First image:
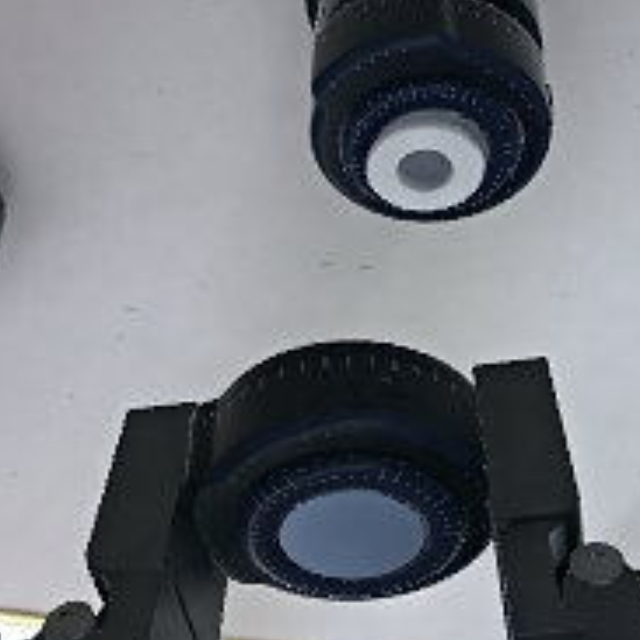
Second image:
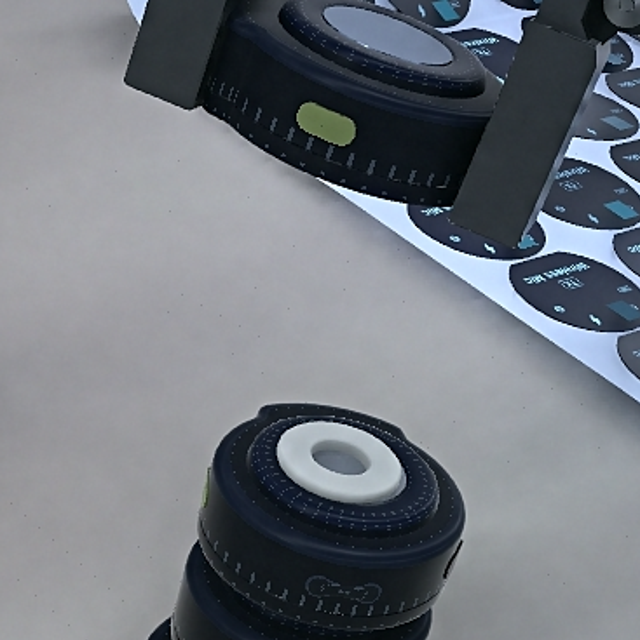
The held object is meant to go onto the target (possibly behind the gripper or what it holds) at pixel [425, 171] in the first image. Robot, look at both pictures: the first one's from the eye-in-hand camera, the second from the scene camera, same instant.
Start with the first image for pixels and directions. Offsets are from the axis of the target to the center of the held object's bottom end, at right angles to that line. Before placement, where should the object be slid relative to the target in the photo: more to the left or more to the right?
It should be slid more to the right.
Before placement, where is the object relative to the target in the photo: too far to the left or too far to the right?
It's too far to the left.
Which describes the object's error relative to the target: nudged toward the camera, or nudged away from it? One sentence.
It's nudged away from the camera.
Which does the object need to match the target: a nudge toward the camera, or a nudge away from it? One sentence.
It needs a nudge toward the camera.
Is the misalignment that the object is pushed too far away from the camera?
Yes
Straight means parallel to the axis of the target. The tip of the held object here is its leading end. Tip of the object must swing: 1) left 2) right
2
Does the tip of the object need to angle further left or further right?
Further right
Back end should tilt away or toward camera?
away
